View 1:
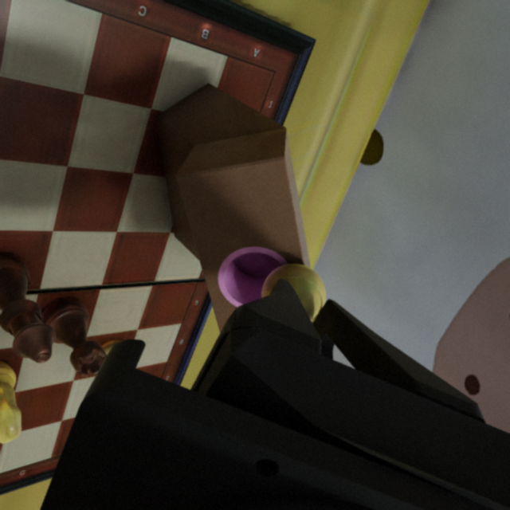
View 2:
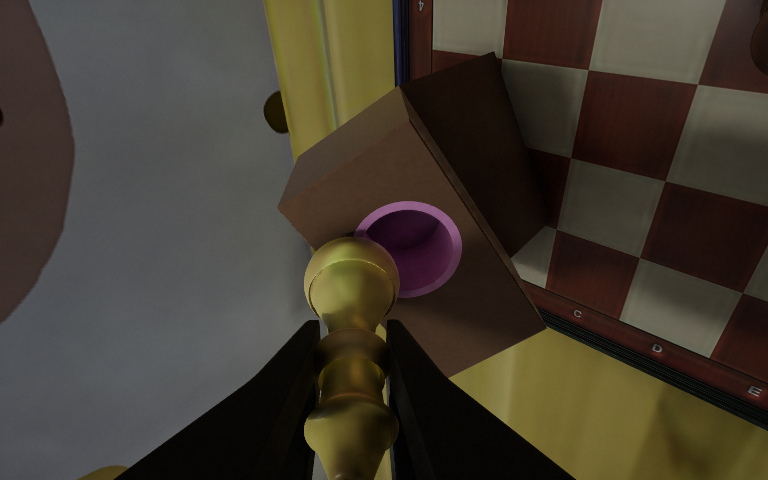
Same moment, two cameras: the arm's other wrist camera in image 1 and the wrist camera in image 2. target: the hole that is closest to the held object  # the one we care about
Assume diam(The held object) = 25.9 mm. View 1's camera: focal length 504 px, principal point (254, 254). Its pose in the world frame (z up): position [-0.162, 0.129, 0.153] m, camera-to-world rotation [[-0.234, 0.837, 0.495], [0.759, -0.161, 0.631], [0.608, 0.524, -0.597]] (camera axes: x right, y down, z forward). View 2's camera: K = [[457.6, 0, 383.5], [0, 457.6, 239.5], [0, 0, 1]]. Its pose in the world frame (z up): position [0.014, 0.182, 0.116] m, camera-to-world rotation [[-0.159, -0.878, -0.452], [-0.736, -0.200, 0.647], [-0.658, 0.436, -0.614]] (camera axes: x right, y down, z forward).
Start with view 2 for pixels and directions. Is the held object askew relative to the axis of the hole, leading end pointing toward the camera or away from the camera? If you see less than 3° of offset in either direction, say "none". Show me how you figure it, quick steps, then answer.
Leading end at (352, 273)
50 mm back along its center line: (351, 424)
If it were straight, that would be at (344, 420)
The difference has a component of 4.0 px away from the camera
At about 3.69 px/mm, that's 4.0 / 3.69 = 1.1 mm
Its rear end leans asin(1.1 / 50) = 1° that way, so its leading end points toward the camera
Final answer: none

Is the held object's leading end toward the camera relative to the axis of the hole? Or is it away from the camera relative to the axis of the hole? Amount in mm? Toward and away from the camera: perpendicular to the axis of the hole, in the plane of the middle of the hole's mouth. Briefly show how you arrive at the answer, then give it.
View 2: leading end at (352, 273), hole at (406, 252)
View 1: leading end at (293, 289), hole at (255, 280)
Let g be the gap along the axis, d the offset away from view 2's camera, and s the offset to the right in view 2
s ≈ -15.5 mm
In view 2 it looks 3.7 mm out along the axis: 0.51 g + 0.85 d + 0.1 s = 3.7
In view 1 it looks 1.5 mm out along the axis: 0.51 g - 0.83 d - 0.21 s = 1.5
Solving: g = 3.3 mm, d = 4.2 mm
Final answer: Away, 4.2 mm

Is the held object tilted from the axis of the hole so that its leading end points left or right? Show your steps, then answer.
Leading end at (352, 273)
50 mm back along its center line: (351, 424)
If it were straight, that would be at (344, 420)
The difference has a component of 7.1 px right
At about 5.39 px/mm, that's 7.1 / 5.39 = 1.3 mm
Its rear end leans asin(1.3 / 50) = 1° that way, so its leading end points left
Final answer: Left
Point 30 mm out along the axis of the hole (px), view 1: (249, 322)
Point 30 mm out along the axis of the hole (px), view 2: (416, 319)
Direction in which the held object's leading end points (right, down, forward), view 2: [-0.06, -0.50, 0.86]
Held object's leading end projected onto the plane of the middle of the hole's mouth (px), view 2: (352, 267)
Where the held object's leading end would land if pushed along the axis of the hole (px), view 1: (293, 285)

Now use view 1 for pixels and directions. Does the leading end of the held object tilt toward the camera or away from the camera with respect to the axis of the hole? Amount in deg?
Away, 2°
